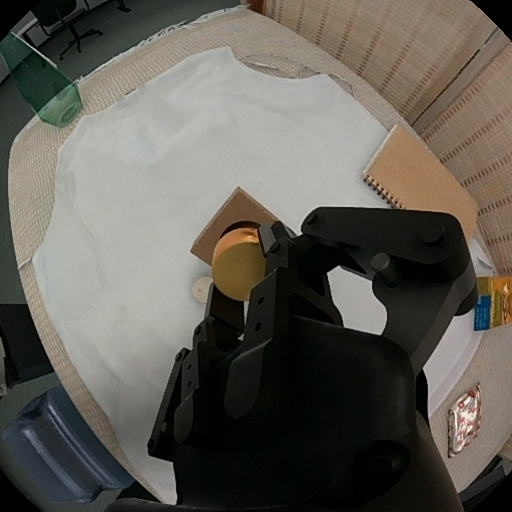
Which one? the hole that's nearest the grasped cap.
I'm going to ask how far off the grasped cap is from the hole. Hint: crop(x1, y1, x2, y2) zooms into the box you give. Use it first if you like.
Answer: crop(150, 160, 300, 310)
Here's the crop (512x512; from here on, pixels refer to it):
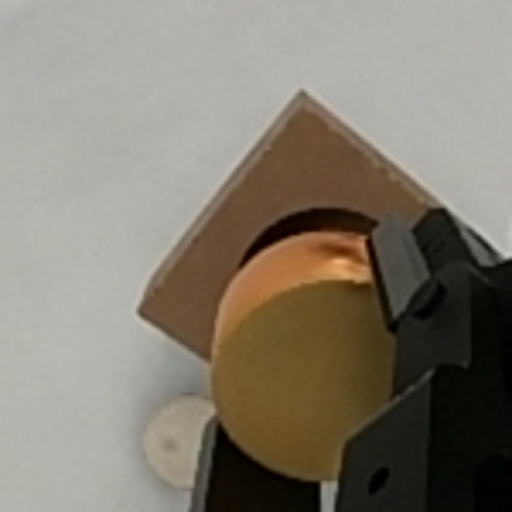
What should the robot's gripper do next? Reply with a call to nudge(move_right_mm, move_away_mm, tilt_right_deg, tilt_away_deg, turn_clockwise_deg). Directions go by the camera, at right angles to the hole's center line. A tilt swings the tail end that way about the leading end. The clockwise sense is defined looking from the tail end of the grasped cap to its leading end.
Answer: nudge(0.7, 7.3, 0, 0, 0)
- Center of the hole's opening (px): (326, 294)
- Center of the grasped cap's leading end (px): (327, 336)
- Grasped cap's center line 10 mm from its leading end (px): (330, 362)
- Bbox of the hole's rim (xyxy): [234, 207, 416, 374]
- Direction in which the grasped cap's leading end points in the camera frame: [-0.09, -0.44, 0.89]
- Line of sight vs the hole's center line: 24°
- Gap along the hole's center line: 35 mm
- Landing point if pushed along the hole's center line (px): (319, 265)
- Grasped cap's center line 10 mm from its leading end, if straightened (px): (330, 362)
